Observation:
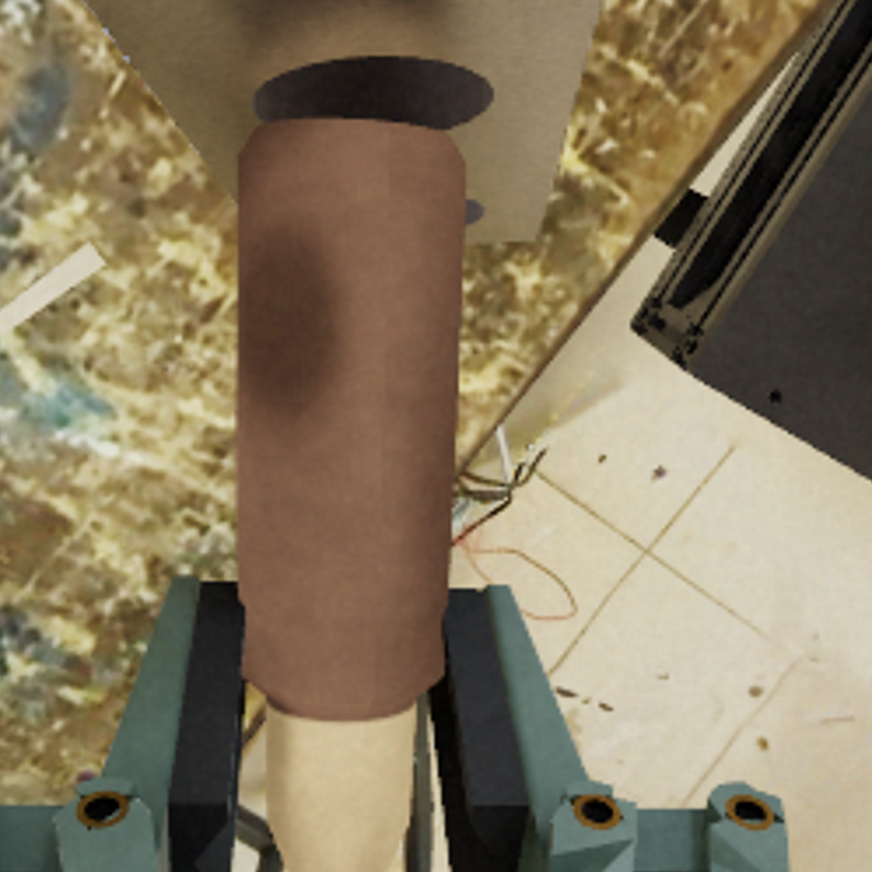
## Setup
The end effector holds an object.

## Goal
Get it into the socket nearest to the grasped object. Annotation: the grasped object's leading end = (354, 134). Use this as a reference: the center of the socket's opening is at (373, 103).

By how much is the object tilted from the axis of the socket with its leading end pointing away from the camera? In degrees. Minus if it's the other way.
-9.3
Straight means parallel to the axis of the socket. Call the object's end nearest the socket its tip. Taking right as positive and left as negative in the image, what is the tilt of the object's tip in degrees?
4.8°
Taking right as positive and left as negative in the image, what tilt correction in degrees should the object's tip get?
-4.8°
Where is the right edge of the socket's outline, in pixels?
(494, 98)
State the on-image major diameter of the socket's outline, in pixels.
244 px
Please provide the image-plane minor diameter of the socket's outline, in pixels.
85 px
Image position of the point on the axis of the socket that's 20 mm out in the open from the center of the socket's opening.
(380, 234)
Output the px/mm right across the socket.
6.6
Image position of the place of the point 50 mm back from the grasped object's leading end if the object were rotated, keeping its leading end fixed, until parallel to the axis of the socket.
(373, 462)
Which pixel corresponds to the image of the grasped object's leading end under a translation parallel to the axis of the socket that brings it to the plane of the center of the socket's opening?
(352, 103)
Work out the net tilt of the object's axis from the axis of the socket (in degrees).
10.4 deg
